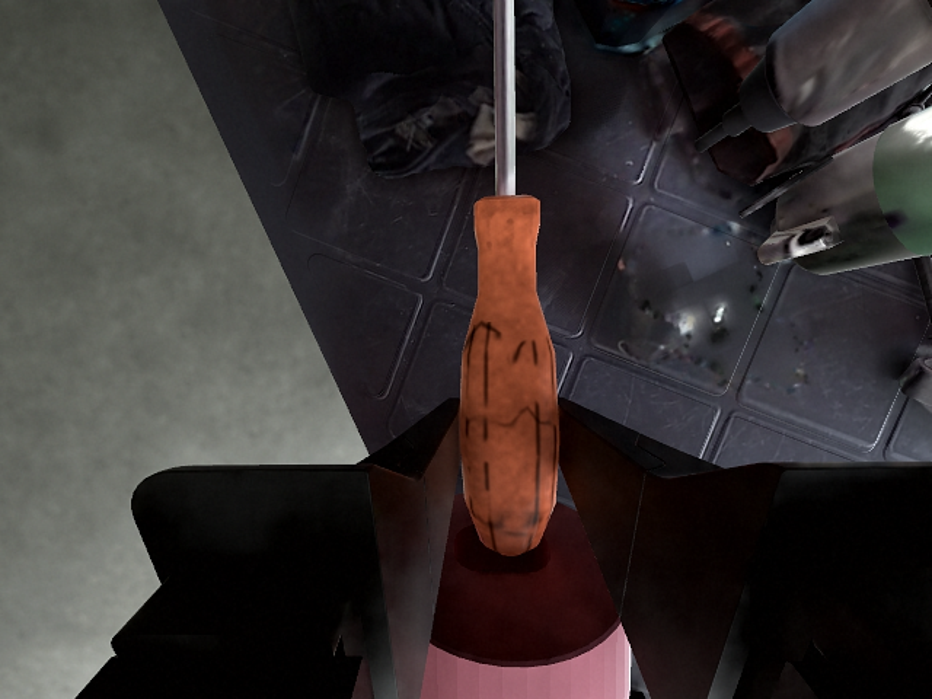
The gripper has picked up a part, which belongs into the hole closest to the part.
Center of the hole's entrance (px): (501,545)
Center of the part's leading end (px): (509,544)
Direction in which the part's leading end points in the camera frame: [0.02, 0.99, 0.11]
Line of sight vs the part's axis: 52°

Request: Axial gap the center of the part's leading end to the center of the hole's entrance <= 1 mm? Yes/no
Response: Yes
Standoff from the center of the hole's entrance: 1 mm
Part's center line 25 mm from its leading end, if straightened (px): (508,471)
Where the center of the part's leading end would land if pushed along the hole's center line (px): (509,547)

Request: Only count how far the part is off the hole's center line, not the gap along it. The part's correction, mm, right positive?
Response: -3 mm

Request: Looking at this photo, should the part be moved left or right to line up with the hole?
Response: It should be moved left.

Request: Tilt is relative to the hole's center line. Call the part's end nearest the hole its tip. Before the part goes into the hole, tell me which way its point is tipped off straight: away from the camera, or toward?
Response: Away

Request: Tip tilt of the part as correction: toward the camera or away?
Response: As correction, the tip should be tilted 4° toward the camera.
